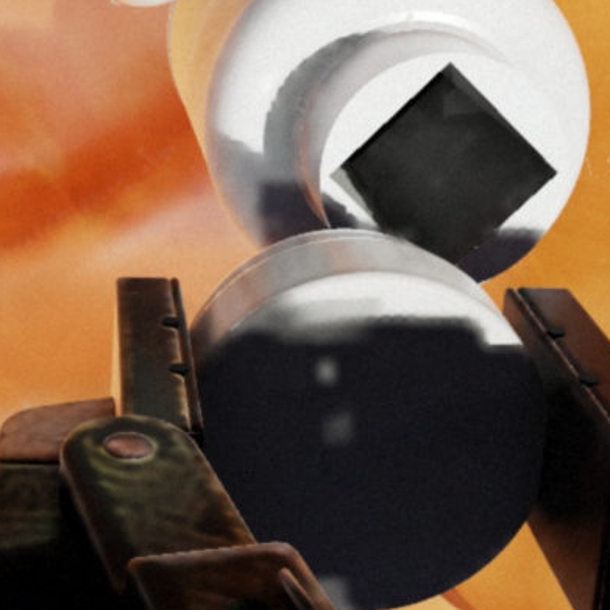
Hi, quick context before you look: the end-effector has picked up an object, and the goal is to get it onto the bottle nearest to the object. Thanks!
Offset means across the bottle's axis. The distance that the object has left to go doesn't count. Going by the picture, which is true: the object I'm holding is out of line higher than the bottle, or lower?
lower

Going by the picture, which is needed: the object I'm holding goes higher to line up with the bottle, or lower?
higher

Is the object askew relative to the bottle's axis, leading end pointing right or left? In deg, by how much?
Right, 1 degree

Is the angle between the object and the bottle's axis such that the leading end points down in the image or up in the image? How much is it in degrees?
Up, 1 degree
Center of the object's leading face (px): (336, 377)
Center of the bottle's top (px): (443, 174)
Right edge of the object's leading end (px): (494, 377)
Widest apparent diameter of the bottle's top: 251 px
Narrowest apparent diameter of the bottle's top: 230 px
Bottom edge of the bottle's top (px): (436, 292)
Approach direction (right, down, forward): [-0.03, -0.24, 0.97]
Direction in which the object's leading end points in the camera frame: [-0.01, -0.26, 0.97]
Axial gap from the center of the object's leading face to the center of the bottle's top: 23.3 mm
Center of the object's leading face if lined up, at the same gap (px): (499, 235)
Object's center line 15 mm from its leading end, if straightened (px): (364, 439)
